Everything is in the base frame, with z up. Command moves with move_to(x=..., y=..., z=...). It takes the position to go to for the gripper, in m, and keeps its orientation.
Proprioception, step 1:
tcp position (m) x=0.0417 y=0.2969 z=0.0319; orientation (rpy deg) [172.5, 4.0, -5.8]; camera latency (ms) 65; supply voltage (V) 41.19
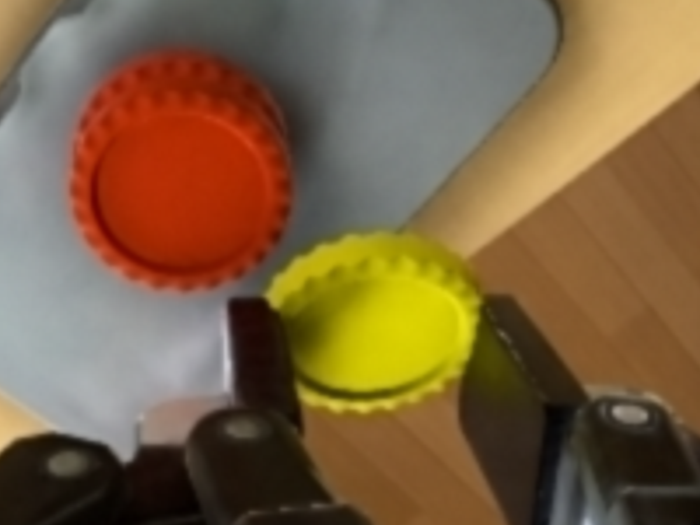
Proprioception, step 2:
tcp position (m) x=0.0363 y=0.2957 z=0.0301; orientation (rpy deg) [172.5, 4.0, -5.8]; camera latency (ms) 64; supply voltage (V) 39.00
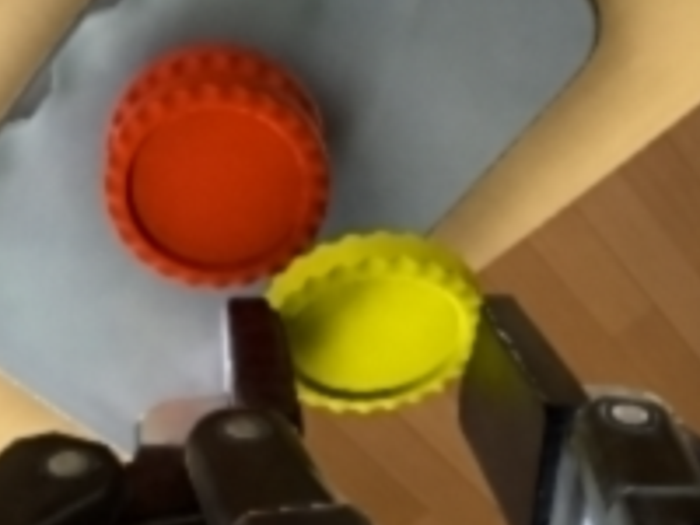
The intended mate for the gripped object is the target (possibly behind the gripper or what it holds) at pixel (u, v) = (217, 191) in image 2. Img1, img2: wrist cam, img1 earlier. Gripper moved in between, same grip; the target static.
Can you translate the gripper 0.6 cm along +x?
move_to(x=0.0423, y=0.2957, z=0.0301)

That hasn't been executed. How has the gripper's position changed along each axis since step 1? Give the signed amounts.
x=-0.0054 y=-0.0012 z=-0.0018
